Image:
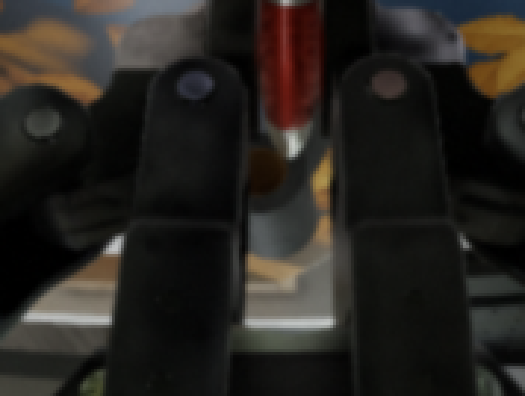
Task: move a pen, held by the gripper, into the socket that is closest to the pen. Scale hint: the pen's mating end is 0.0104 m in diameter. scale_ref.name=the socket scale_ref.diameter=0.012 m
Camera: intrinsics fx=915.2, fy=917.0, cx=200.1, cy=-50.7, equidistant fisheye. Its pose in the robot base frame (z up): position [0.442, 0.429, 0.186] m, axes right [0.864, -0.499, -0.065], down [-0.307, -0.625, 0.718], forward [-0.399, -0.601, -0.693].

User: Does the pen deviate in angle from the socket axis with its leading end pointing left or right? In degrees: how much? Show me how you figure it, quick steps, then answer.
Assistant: Leading end at (288, 151)
30 mm back along its center line: (288, 64)
If it were straight, that would be at (267, 69)
The difference has a component of 22.0 px right
At about 5.29 px/mm, that's 22.0 / 5.29 = 4.2 mm
Its rear end leans asin(4.2 / 30) = 8° that way, so its leading end points left
So: left, 8 degrees

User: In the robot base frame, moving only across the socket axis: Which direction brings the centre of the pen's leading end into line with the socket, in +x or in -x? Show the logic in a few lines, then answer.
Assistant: Move right ≈ -7.4 mm, along [0.92, -0.30, -0.25]
Move away from the camera ≈ 4.0 mm, along [-0.24, 0.08, -0.97]
x: -7.4 × 0.92 + 4.0 × -0.24 = -7.8 mm
So: -x

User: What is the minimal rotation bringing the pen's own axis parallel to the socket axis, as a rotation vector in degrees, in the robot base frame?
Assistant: [1, 0, 8]

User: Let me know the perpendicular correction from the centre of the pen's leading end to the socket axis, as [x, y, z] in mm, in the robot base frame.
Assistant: [-7.8, 2.5, -2.0]

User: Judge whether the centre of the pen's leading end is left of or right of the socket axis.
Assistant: right

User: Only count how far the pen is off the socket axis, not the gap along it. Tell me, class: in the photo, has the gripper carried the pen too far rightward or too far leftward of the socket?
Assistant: It has carried it too far rightward.

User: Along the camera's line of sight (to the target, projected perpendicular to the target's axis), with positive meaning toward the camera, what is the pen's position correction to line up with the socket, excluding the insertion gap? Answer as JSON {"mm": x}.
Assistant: {"mm": -4.0}

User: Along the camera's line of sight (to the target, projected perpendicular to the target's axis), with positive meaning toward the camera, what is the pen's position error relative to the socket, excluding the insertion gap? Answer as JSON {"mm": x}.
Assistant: {"mm": 4.0}

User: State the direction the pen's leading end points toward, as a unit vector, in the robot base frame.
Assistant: [-0.43, -0.90, 0.03]
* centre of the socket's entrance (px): (259, 171)
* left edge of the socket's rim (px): (234, 178)
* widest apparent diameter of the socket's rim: 52 px
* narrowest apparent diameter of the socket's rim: 44 px
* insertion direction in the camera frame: [0.21, 0.69, 0.69]
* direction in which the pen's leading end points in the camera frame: [0.07, 0.71, 0.70]
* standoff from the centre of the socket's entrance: 11.1 mm
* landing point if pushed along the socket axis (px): (295, 177)
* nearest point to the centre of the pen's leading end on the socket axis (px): (251, 146)
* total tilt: 8 degrees
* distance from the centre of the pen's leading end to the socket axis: 8.4 mm
